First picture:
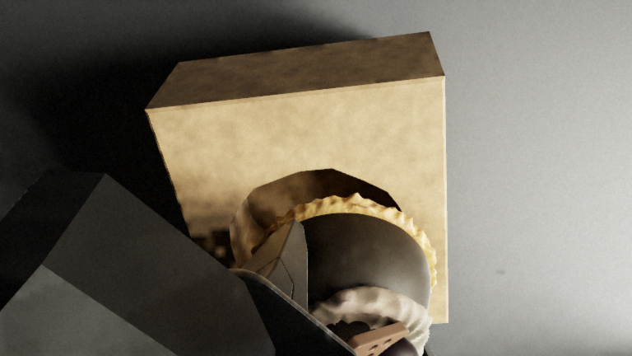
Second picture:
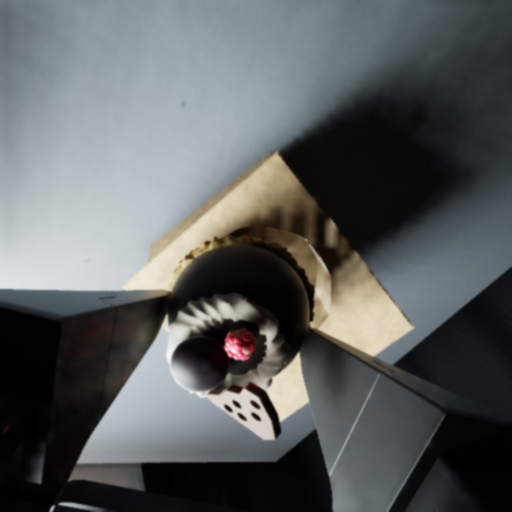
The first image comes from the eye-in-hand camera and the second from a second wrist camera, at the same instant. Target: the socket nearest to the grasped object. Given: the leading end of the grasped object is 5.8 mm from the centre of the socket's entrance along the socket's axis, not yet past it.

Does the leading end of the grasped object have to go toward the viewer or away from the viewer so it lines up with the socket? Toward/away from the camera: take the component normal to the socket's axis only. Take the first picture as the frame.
toward
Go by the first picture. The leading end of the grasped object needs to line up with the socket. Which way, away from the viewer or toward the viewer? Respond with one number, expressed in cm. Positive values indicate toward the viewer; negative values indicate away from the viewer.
+0.4
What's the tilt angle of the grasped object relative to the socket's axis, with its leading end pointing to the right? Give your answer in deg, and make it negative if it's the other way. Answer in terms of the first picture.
-2.1
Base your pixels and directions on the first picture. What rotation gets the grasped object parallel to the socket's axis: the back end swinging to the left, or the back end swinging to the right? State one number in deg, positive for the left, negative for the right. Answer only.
+2.1
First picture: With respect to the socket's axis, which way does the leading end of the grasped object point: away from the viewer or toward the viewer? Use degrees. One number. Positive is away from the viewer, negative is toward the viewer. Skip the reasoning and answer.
+1.3
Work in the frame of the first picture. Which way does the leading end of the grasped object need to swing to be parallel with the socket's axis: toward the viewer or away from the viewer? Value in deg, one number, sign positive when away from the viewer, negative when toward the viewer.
-1.3
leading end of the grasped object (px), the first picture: (343, 266)
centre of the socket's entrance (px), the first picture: (320, 246)
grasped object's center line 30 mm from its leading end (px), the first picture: (345, 333)
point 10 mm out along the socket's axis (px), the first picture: (318, 265)
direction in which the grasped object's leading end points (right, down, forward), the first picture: [0.02, -0.54, 0.84]
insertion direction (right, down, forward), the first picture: [0.06, -0.56, 0.83]
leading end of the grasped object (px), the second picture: (240, 305)
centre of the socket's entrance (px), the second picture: (261, 297)
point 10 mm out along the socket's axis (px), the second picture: (262, 306)
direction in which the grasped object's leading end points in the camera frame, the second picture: [0.00, -0.29, 0.96]
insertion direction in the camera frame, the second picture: [-0.02, -0.25, 0.97]
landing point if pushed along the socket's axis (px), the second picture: (241, 300)
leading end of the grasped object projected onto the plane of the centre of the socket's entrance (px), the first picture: (343, 255)
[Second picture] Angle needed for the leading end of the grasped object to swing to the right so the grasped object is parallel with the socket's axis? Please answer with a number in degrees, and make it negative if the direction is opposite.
-1.2
